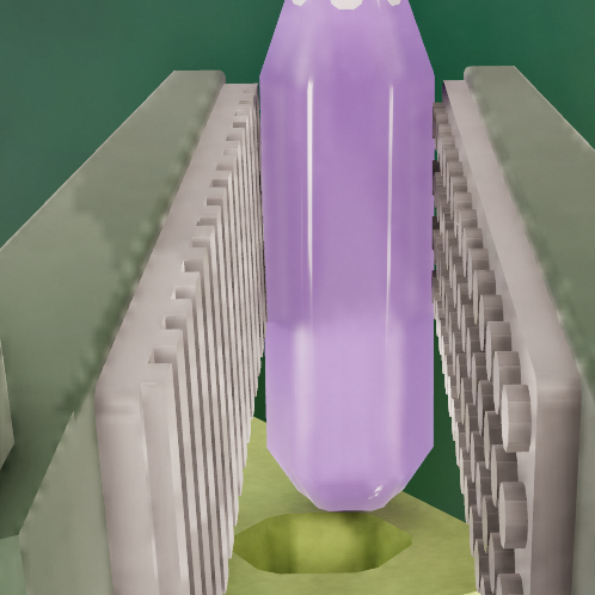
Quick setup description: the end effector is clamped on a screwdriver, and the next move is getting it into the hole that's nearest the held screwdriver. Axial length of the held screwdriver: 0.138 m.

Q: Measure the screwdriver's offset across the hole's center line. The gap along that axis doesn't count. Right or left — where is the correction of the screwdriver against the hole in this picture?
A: Left
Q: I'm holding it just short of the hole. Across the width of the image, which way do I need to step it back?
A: To the left.
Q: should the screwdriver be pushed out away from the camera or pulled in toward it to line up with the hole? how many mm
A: pulled in toward the camera, 7 mm
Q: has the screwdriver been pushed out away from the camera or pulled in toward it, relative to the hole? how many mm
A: pushed out away from the camera, 7 mm
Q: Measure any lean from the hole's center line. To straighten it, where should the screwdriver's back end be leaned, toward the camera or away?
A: It should be leaned away from the camera.
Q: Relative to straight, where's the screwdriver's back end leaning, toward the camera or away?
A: It's leaning toward the camera.
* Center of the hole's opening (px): [320, 541]
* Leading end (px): [350, 487]
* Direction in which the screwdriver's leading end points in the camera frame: [0.00, 0.92, 0.40]
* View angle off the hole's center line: 70°
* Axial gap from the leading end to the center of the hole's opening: 3 mm
